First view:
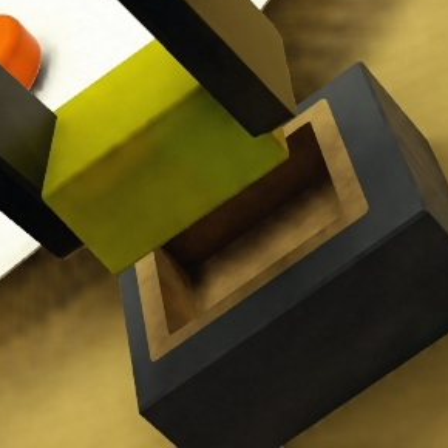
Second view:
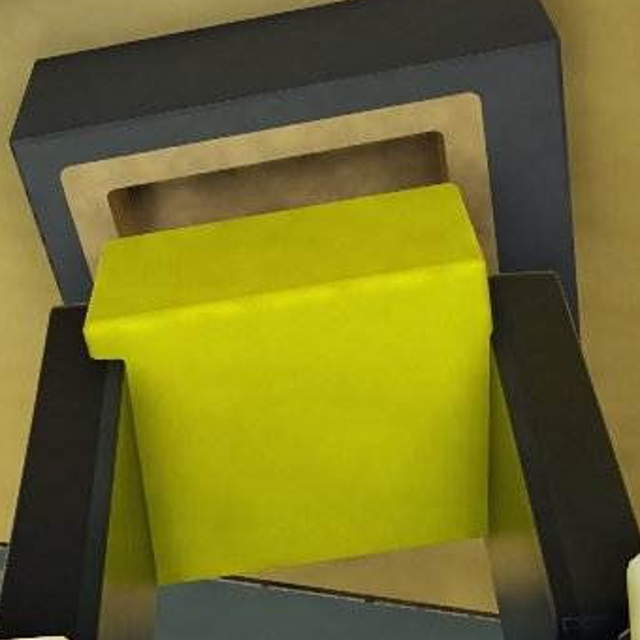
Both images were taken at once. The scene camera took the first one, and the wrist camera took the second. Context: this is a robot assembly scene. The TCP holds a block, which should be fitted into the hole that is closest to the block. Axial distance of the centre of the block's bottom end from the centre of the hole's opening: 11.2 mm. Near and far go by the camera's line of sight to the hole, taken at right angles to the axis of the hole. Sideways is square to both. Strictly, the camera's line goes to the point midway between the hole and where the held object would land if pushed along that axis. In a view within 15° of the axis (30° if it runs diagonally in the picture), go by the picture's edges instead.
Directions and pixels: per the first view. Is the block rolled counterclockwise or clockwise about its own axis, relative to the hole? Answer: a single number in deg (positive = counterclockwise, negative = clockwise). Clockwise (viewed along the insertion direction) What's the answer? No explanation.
-1
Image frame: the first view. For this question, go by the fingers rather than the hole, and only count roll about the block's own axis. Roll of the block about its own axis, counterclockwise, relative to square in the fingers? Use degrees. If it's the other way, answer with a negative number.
+6
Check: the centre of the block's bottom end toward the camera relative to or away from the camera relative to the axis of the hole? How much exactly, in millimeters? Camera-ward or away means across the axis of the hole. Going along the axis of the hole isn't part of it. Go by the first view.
away, 0.4 mm
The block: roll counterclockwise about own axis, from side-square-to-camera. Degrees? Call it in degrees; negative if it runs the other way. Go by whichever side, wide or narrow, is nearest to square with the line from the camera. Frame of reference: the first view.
-16
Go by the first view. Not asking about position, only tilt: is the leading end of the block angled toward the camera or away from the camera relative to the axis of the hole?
toward
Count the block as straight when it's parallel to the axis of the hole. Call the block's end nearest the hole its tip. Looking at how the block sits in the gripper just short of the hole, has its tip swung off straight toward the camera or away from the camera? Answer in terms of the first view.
Its tip has swung 5° toward the camera.
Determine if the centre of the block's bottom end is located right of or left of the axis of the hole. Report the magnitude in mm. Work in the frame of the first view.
right, 0.3 mm
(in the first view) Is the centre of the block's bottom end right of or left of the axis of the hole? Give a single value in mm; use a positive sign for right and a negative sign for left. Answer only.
+0.3
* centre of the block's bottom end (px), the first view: (197, 176)
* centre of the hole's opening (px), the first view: (241, 224)
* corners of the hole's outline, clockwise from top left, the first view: (150, 234), (309, 119), (344, 213), (169, 336)
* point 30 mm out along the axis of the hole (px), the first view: (118, 96)
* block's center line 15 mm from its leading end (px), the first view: (135, 105)
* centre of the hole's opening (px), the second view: (297, 280)
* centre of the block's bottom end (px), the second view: (302, 338)
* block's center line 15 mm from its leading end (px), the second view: (308, 422)
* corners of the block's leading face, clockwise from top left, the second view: (102, 238), (456, 178), (485, 430), (165, 480)
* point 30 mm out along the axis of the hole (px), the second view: (310, 472)
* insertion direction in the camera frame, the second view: [-0.03, -0.58, 0.81]
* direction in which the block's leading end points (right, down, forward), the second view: [-0.02, -0.50, 0.87]
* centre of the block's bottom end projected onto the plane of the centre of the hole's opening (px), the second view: (298, 276)
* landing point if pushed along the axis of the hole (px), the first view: (242, 222)
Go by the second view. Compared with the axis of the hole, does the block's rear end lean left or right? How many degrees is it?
0 degrees
